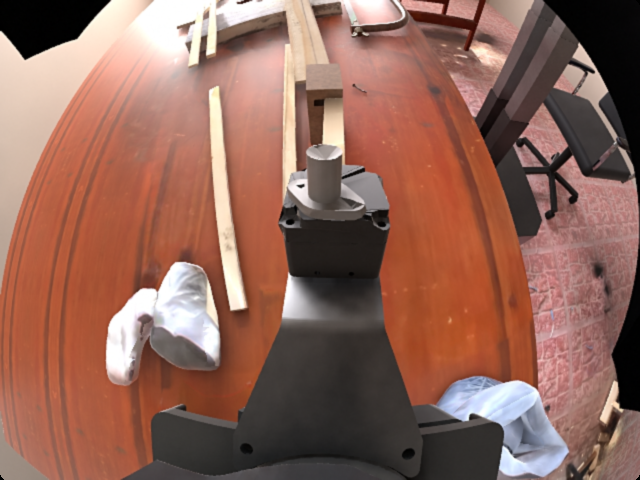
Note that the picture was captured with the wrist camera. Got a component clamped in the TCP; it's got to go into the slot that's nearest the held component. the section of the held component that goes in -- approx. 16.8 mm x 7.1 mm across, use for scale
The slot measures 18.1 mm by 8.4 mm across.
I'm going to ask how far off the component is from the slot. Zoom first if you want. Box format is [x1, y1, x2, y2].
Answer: [280, 70, 380, 170]
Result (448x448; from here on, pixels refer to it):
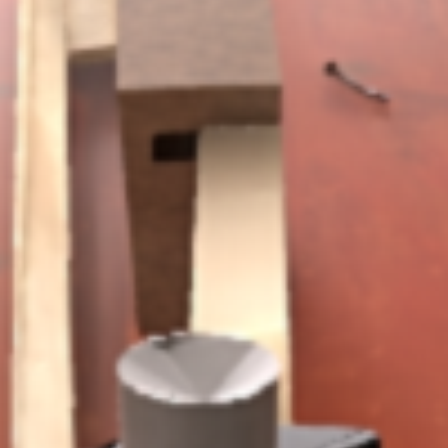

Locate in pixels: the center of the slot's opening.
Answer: (196, 146)

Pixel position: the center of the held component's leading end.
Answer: (240, 135)

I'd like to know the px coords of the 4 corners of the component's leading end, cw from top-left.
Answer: (199, 124), (281, 123), (281, 146), (200, 147)

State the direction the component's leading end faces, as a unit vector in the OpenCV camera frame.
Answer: [0.03, -0.94, 0.34]

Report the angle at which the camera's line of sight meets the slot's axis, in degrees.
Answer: 41

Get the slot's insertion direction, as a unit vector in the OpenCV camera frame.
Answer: [-0.03, -0.94, 0.35]

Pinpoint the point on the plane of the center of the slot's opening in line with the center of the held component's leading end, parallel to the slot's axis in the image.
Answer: (240, 134)

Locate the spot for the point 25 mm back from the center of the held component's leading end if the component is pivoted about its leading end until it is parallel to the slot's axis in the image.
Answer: (248, 218)

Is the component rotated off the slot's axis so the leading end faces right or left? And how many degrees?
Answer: 4° right

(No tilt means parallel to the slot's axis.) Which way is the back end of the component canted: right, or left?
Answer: It's canted left.

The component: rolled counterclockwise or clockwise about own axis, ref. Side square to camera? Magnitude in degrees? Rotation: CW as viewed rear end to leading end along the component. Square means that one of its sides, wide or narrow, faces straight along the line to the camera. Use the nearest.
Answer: 2° counterclockwise

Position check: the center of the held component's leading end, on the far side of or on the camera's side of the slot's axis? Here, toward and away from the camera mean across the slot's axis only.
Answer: Camera's side

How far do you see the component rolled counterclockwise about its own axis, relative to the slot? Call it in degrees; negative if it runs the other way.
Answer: 2
